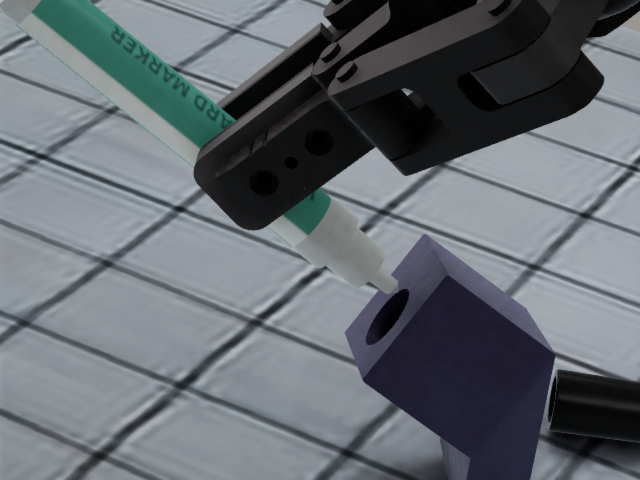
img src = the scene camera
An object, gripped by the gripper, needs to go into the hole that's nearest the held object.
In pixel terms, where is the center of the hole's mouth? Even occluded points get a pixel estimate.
(387, 316)

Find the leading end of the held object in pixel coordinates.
(398, 292)

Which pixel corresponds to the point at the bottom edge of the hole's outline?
(367, 344)

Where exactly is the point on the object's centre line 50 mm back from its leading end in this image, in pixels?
(235, 161)

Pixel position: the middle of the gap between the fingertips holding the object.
(249, 157)

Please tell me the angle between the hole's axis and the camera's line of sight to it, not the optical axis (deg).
73°

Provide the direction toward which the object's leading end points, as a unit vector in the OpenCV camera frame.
[0.75, 0.60, 0.27]

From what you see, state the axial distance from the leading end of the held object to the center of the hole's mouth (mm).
2.3 mm

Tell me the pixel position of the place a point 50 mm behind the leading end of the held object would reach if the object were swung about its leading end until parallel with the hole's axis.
(228, 168)

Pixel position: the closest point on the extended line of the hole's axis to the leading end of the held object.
(379, 311)

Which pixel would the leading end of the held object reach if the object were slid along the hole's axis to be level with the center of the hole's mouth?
(405, 298)

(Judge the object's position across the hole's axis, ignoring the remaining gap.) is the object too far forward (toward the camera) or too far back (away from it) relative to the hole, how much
too far forward, 3.1 mm

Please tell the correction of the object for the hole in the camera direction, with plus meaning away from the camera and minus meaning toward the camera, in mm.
+3.1 mm

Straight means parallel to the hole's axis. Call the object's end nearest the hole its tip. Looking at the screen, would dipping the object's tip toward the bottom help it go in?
No
